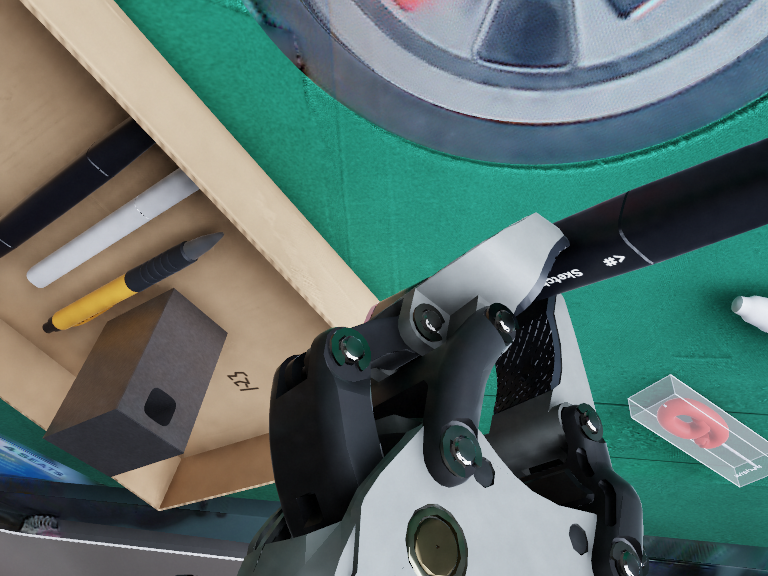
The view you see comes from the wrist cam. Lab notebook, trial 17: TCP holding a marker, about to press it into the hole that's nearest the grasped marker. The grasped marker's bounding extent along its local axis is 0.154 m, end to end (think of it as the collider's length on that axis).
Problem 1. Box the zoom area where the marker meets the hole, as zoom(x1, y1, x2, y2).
zoom(110, 136, 550, 576)
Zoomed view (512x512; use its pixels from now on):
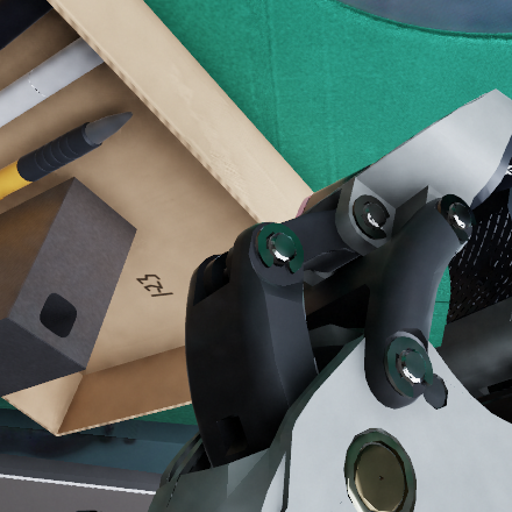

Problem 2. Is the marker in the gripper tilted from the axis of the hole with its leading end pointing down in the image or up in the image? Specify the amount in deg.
0.4° up
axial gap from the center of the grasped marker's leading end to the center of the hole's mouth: 125 mm
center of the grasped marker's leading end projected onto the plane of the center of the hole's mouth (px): (60, 315)
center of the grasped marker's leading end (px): (312, 218)

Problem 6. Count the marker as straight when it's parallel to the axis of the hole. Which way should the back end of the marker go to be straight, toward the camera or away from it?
Away from the camera, by 27.3°.

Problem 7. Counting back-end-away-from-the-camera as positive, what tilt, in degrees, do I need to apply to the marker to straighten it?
27.3 degrees

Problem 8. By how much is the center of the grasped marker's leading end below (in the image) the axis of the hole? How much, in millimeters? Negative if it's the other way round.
0
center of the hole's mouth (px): (58, 315)
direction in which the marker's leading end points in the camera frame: [-0.52, 0.24, 0.82]
